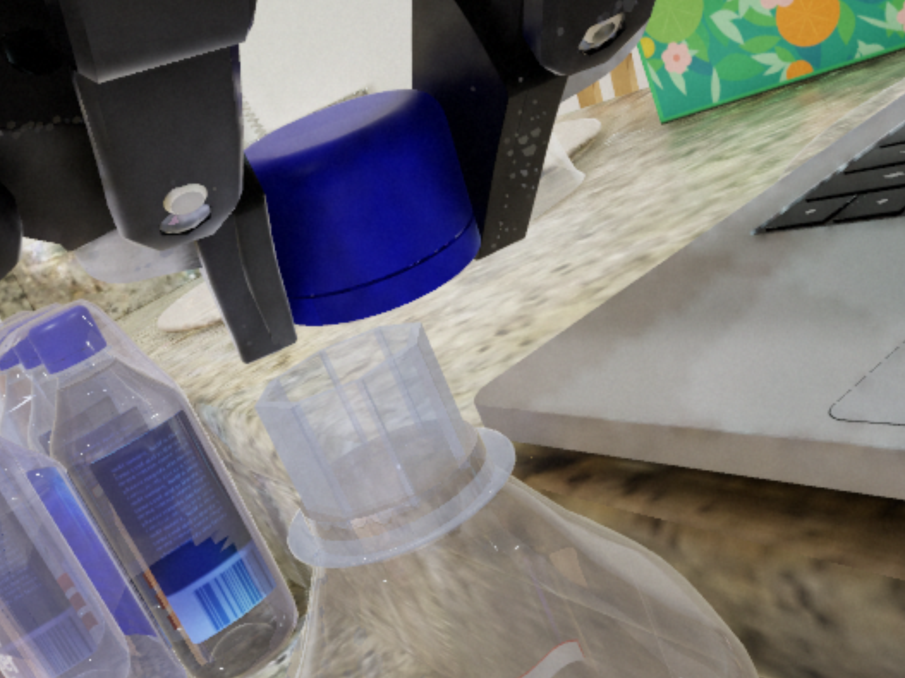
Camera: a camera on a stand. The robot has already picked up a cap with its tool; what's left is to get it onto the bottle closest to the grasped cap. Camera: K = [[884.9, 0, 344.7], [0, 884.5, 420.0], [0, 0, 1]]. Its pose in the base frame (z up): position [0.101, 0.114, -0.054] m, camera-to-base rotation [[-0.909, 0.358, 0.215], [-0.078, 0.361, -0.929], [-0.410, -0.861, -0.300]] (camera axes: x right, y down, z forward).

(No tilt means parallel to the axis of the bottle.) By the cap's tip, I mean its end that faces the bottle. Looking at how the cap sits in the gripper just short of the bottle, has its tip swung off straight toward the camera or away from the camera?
Its tip has swung 10° away from the camera.

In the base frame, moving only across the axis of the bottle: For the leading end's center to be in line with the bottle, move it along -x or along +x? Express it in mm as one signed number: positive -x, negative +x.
-7.7

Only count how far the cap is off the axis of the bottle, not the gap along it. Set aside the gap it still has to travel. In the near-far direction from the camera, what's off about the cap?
It's too far from the camera.

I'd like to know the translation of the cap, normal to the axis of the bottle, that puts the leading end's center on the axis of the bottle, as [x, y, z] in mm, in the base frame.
[7.7, 11.5, 0.0]

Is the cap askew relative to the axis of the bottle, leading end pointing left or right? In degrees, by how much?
4° left

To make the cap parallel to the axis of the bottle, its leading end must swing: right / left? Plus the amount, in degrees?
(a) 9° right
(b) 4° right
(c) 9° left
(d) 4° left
b

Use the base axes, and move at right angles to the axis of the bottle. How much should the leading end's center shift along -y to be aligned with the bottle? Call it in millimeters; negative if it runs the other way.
-11.5

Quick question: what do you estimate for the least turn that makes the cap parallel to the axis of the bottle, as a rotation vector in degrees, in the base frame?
[9, 5, 0]
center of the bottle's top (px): x=338, y=363
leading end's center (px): x=376, y=273
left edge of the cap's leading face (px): x=275, y=312
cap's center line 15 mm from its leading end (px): x=339, y=167
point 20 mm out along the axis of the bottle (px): x=270, y=218

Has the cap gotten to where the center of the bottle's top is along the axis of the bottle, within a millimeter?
no
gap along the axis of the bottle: 6.8 mm
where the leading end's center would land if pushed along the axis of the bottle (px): x=396, y=318
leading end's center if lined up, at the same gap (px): x=315, y=316
